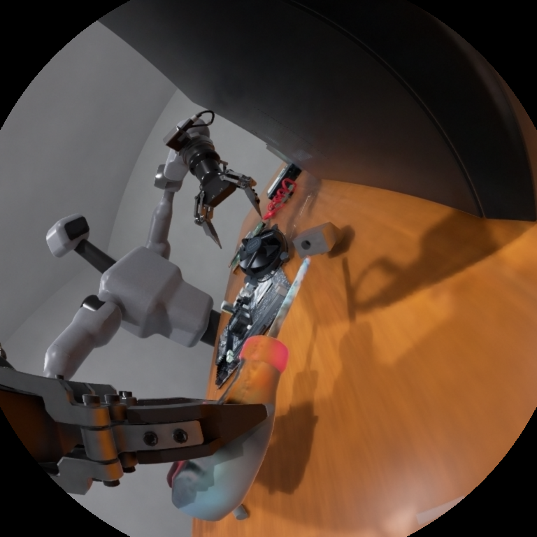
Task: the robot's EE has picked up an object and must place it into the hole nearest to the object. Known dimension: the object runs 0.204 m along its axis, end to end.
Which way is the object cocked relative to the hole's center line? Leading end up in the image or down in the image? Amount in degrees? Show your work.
Leading end at (308, 257)
50 mm back along its center line: (295, 295)
If it were straight, that would be at (285, 285)
The difference has a component of 8.0 px down in the image
At about 1.09 px/mm, that's 8.0 / 1.09 = 7.3 mm
Its tail end leans asin(7.3 / 50) = 8° that way, so its leading end points up in the image
So: up, 8°

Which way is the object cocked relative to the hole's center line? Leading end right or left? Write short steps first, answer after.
Leading end at (308, 257)
50 mm back along its center line: (295, 295)
If it were straight, that would be at (285, 285)
The difference has a component of 10.8 px right
At about 1.29 px/mm, that's 10.8 / 1.29 = 8.4 mm
Its tail end leans asin(8.4 / 50) = 10° that way, so its leading end points left
So: left

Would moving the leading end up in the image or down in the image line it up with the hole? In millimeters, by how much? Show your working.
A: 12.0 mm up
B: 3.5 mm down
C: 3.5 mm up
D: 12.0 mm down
Leading end at (308, 257), hole at (305, 245)
Gap along the axis ≈ 18.6 mm
Pushed straight in, it lands at (314, 250)
Its miss has a component of 3.2 px down in the image
Scale that way ≈ 0.91 px/mm
Offset = 3.2 / 0.91 = 3.5 mm
So: C

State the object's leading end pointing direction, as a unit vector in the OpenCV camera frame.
[0.32, -0.60, 0.73]
